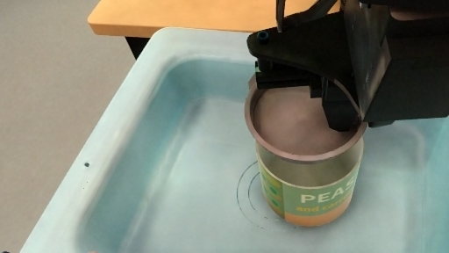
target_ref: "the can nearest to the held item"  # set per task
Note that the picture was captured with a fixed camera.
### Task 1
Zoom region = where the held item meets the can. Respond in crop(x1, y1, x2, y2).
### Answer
crop(230, 10, 420, 200)
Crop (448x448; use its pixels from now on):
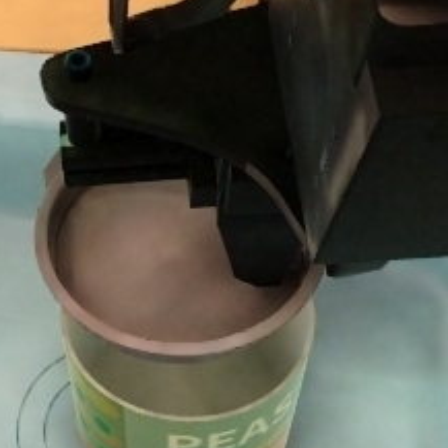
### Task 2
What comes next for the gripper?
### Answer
Swing the held item's top 3 degrees away from the camera, pivoting on its bottom. Move the held item 2.5 mm right and 4.1 mm toward the camera. Then guide it straight in.
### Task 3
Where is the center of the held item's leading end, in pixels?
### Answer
(175, 254)
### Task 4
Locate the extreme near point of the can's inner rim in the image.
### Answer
(181, 417)
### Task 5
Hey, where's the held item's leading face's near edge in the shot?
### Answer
(171, 364)
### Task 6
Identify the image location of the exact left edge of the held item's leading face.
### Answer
(52, 250)
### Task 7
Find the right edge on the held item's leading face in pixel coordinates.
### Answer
(305, 258)
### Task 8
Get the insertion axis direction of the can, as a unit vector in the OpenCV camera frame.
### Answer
[0.16, 0.59, 0.79]
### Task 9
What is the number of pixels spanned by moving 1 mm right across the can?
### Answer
4.0
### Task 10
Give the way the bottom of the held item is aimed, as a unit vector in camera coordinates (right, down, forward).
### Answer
[0.15, 0.55, 0.82]
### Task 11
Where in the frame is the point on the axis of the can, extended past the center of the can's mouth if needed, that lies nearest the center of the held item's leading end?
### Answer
(185, 268)
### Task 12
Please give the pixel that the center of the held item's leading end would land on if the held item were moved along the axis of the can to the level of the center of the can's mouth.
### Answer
(174, 295)
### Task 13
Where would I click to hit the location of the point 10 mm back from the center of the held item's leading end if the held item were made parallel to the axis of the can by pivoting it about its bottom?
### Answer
(175, 228)
